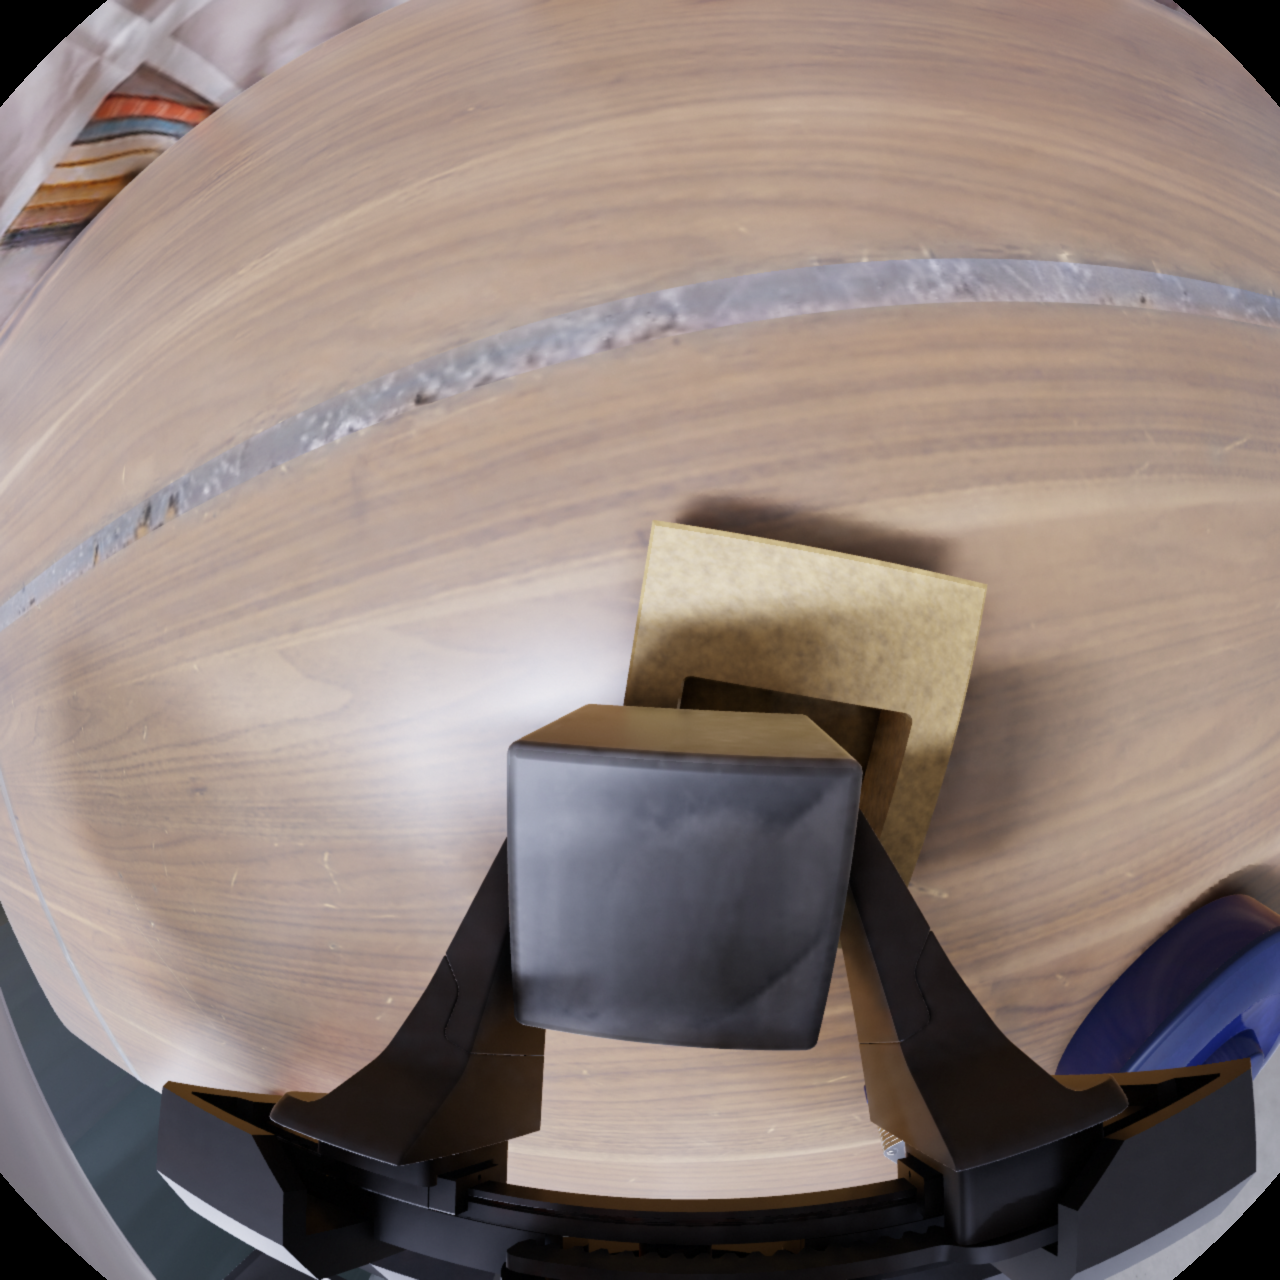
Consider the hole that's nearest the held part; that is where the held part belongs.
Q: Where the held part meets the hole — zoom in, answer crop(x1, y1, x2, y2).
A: crop(380, 580, 1060, 1260)
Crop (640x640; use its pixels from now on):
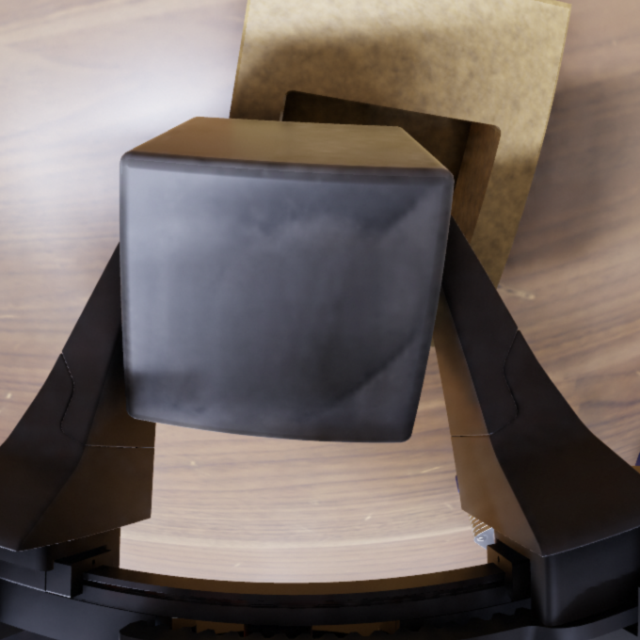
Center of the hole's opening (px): (373, 214)
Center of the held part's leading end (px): (291, 224)
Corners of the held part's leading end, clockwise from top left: (191, 115), (403, 126), (383, 319), (187, 305)
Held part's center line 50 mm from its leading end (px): (276, 312)
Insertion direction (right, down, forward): [0.13, -0.11, 0.98]
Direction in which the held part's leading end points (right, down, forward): [0.13, -0.01, 0.99]
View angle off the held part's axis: 18°
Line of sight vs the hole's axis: 24°
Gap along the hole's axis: 3.7 mm
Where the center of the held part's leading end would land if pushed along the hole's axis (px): (292, 218)
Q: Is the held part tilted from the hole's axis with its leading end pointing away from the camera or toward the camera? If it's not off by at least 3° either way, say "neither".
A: Away
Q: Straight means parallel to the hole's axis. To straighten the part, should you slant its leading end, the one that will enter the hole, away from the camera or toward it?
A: toward
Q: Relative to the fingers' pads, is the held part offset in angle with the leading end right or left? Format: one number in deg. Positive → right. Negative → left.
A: -1
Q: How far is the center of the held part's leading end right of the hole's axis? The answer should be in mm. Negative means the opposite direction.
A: -21.4
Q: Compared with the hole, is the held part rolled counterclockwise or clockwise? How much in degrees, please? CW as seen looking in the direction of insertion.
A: Counterclockwise, 8°
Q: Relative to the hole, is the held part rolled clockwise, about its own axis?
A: No
